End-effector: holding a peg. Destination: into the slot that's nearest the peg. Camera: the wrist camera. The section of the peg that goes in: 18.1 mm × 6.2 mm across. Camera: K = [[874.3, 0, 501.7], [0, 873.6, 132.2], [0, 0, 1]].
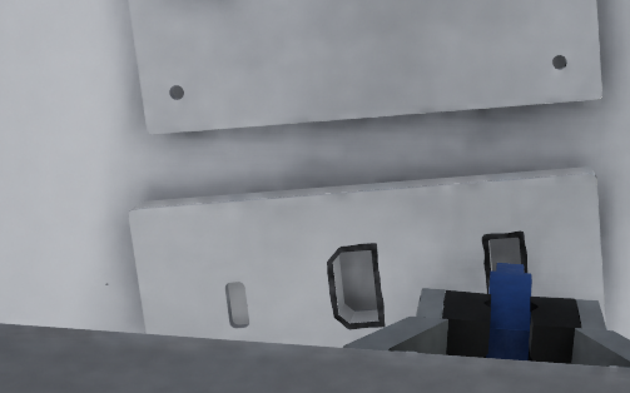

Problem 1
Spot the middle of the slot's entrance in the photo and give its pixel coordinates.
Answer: (506, 276)
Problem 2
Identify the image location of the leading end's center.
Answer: (507, 300)
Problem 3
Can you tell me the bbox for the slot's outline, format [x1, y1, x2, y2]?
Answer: [488, 237, 525, 315]
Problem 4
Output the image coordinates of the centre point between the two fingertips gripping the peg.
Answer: (507, 323)
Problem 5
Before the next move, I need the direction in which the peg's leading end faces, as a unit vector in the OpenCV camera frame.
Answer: [0.01, -0.22, 0.98]
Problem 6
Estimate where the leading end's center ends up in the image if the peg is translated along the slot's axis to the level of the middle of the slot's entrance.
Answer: (507, 283)
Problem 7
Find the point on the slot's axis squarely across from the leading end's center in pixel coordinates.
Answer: (507, 293)
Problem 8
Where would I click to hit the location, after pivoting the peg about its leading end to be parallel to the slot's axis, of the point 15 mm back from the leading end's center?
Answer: (508, 324)
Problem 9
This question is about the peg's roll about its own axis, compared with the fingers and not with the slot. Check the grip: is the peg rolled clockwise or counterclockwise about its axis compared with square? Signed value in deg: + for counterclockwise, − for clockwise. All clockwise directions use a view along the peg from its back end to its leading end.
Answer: 0.5
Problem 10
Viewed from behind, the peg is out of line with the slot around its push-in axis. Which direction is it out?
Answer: Clockwise
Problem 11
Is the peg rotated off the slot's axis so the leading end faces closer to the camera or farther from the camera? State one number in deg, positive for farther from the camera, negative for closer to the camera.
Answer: -3.5
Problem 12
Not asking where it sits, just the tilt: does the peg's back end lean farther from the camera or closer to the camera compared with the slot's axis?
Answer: Farther
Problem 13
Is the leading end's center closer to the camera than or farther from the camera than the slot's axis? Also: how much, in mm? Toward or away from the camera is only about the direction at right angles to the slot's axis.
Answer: 1.6 mm farther
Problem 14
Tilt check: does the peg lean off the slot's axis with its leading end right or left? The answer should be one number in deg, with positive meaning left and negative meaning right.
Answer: -0.6
